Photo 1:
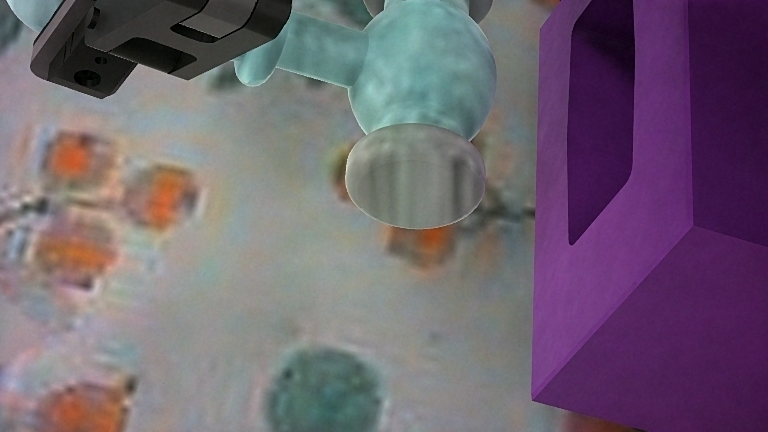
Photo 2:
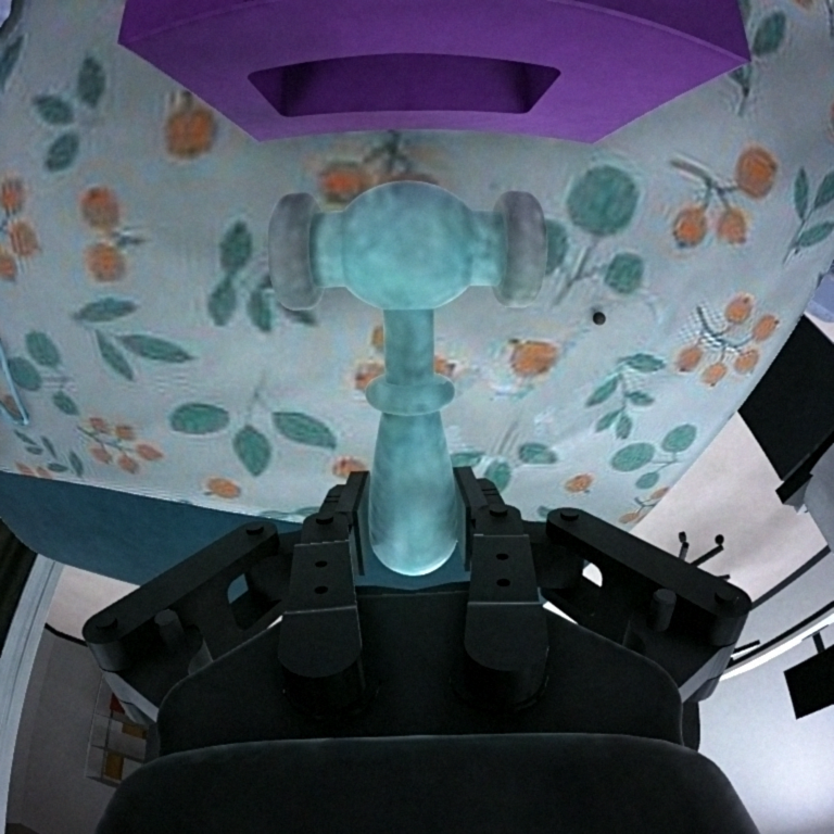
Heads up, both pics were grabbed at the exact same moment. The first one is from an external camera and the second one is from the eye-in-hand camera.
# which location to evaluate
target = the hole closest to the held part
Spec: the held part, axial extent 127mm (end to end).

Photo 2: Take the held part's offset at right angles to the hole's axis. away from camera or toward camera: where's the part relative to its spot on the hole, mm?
away from camera, 13.0 mm
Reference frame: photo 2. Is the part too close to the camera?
No.
